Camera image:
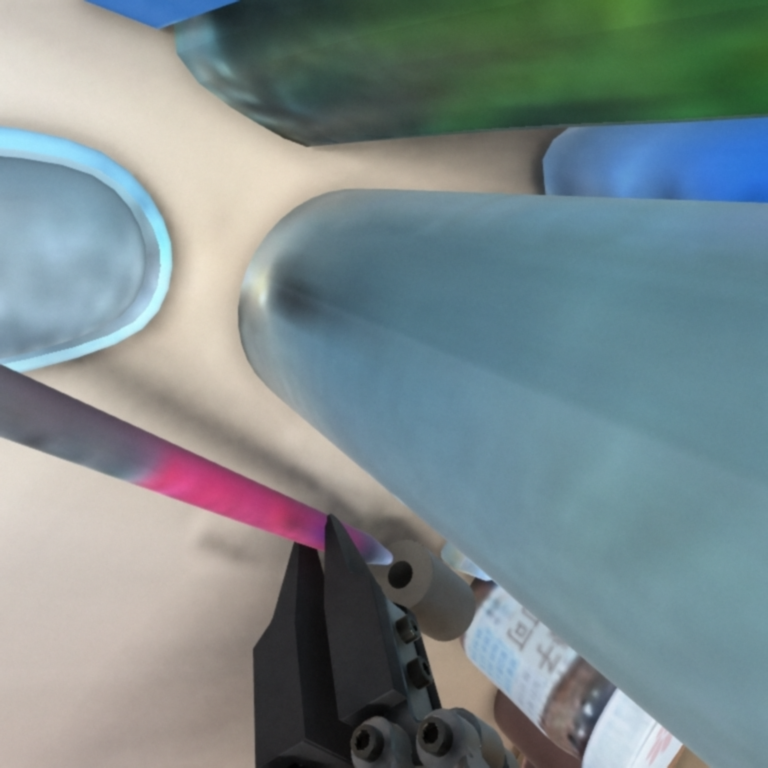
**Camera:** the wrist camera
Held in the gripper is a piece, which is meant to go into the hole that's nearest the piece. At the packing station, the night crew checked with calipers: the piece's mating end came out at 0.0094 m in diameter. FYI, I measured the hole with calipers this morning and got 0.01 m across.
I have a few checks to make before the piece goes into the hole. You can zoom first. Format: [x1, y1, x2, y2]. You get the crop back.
[340, 530, 450, 640]
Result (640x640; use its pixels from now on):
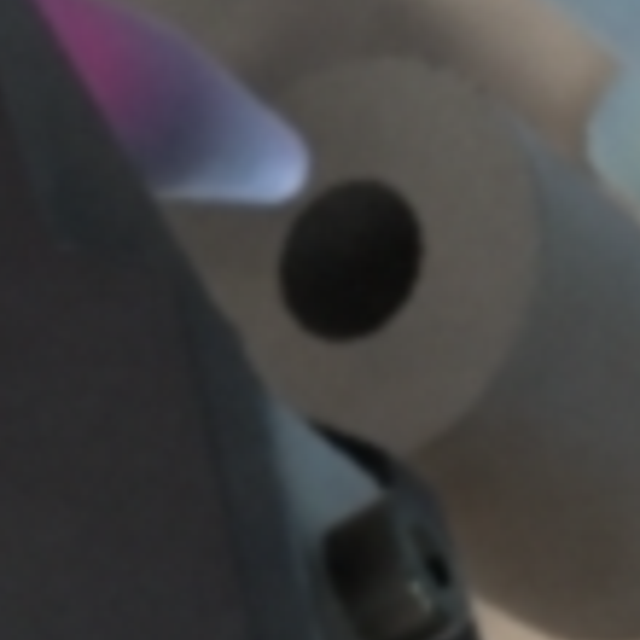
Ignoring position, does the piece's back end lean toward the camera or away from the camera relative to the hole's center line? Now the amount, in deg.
Toward, 10°
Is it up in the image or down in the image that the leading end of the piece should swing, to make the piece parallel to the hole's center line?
Down
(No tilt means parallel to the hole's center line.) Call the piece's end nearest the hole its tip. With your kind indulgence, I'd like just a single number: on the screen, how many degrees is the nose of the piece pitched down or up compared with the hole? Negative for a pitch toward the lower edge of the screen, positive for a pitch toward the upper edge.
+6°
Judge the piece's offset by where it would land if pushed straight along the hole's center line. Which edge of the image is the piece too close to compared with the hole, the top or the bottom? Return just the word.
top
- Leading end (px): [275, 164]
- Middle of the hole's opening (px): [350, 259]
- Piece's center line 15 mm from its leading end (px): [164, 118]
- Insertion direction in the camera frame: [0.49, 0.56, 0.67]
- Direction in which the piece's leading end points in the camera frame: [0.42, 0.42, 0.80]
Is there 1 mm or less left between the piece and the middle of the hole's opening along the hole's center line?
No
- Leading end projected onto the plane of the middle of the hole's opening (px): [366, 230]
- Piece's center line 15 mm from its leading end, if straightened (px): [148, 71]
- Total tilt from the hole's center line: 12°
